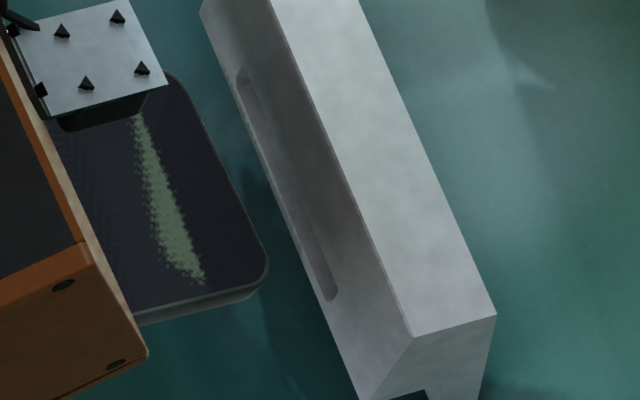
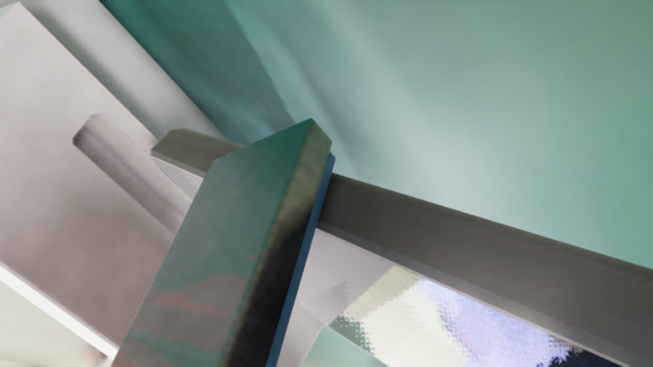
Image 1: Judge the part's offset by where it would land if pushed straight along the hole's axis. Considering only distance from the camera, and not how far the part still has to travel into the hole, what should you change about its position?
Move it closer to the camera
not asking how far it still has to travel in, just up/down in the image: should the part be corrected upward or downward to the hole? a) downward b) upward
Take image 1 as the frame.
a
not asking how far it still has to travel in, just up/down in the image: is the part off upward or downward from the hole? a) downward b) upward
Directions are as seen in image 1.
b
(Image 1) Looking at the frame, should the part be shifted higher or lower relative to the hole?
Lower
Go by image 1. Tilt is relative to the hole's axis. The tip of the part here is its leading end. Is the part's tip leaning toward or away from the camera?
It's leaning away from the camera.
